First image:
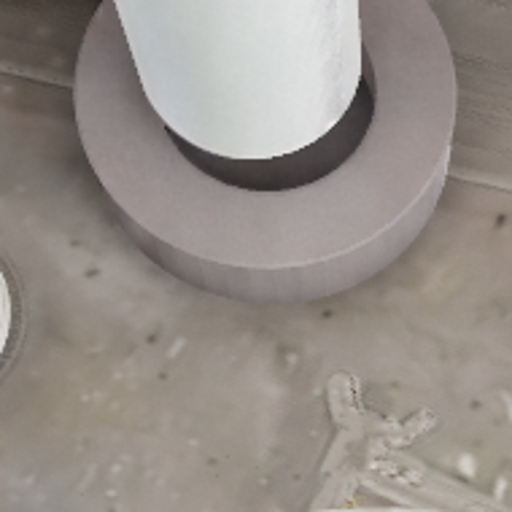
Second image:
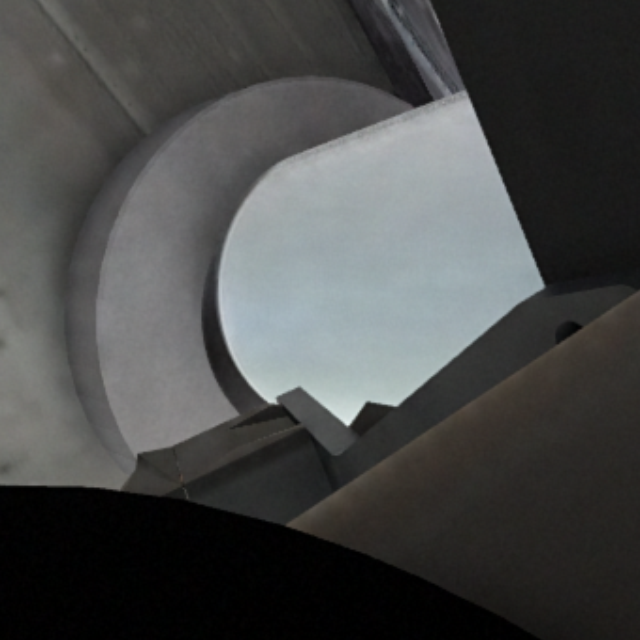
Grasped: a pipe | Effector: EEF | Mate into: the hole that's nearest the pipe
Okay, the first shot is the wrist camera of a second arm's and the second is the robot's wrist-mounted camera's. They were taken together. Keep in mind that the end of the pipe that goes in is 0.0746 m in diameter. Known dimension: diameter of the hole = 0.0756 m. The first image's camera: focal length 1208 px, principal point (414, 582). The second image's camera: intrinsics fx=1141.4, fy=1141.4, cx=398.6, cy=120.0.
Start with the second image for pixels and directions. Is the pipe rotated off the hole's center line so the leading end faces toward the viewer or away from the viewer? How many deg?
0 degrees
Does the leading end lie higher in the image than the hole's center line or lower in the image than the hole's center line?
higher
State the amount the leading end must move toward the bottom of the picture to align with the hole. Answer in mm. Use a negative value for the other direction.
6
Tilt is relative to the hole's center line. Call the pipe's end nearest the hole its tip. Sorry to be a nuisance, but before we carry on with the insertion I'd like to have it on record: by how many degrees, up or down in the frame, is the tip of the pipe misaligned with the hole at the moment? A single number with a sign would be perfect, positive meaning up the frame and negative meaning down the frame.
-5°
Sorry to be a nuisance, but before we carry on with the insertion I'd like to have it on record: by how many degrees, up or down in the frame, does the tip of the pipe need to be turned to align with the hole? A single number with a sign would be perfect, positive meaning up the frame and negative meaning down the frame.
+5°
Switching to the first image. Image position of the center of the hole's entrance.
(266, 88)
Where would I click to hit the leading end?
(251, 61)
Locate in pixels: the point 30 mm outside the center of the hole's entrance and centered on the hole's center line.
(260, 33)
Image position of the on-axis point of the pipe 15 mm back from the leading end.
(245, 31)
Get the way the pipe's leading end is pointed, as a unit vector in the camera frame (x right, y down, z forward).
[-0.01, 0.25, 0.97]
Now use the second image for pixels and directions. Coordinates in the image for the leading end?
(338, 284)
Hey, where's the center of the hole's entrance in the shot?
(328, 307)
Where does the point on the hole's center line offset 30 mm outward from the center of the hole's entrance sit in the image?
(383, 310)
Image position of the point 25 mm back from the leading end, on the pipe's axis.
(385, 276)
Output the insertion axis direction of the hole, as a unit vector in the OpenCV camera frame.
[-0.52, 0.11, 0.85]
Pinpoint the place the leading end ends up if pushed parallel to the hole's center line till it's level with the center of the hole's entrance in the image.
(325, 283)
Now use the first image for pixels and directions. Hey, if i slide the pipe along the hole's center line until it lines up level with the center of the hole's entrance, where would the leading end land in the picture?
(253, 75)
